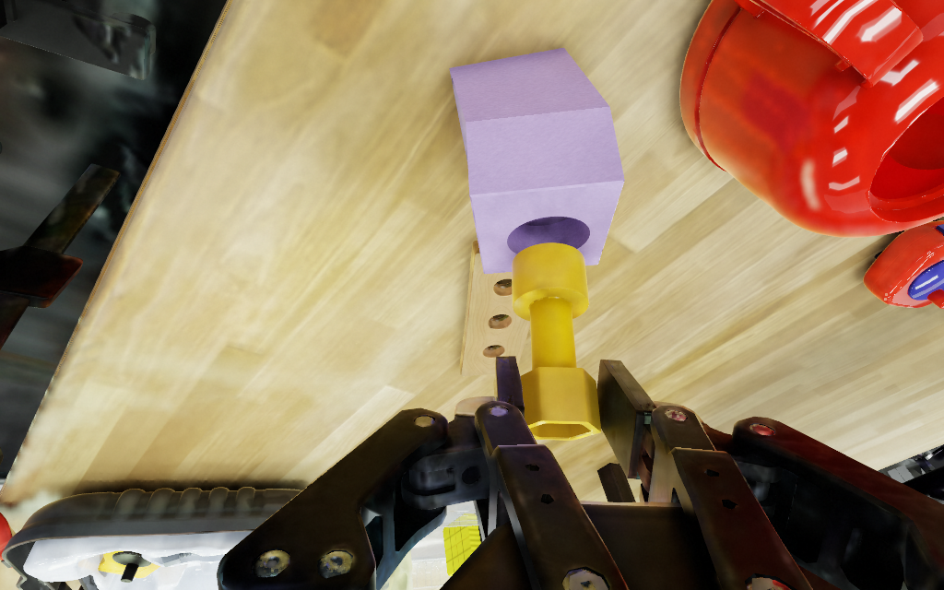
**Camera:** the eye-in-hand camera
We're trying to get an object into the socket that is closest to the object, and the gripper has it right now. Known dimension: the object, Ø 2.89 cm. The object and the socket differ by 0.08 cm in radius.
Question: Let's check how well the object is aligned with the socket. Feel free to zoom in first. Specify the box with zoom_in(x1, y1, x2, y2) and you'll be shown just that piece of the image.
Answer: zoom_in(380, 200, 680, 500)
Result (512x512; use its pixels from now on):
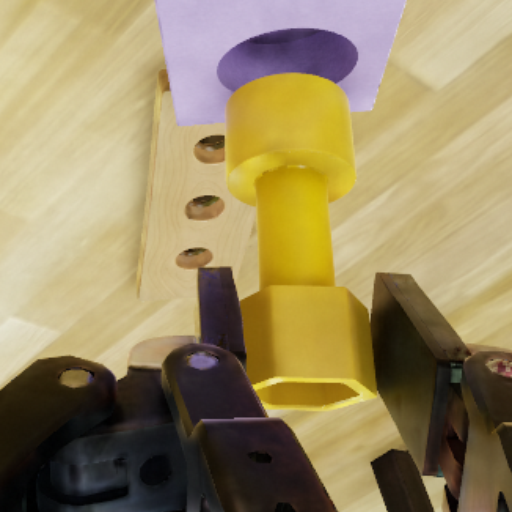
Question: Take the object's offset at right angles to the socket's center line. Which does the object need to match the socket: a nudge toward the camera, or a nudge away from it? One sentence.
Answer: It needs a nudge toward the camera.
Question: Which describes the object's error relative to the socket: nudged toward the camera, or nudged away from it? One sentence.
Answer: It's nudged away from the camera.
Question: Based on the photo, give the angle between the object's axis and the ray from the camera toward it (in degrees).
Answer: 57°
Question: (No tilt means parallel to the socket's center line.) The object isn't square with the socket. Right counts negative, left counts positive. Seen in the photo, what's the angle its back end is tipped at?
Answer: 3°
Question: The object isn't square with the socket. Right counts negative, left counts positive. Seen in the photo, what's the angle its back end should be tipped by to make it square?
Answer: -3°
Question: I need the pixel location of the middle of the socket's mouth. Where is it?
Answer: x=286, y=66
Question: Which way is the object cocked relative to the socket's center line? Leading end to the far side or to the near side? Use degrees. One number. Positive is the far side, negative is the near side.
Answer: +7
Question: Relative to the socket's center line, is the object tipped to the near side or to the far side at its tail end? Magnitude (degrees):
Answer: near side, 7°
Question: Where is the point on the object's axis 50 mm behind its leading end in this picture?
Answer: x=299, y=315
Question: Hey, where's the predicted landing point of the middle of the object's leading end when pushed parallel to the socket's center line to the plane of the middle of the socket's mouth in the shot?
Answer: x=285, y=100
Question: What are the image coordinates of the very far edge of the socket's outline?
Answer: x=290, y=98
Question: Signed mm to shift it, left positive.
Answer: -1.2 mm
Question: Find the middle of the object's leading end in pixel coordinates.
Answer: x=286, y=108
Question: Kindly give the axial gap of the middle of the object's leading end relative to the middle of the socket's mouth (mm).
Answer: 2.1 mm
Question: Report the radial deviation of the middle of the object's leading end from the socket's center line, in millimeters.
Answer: 15.9 mm
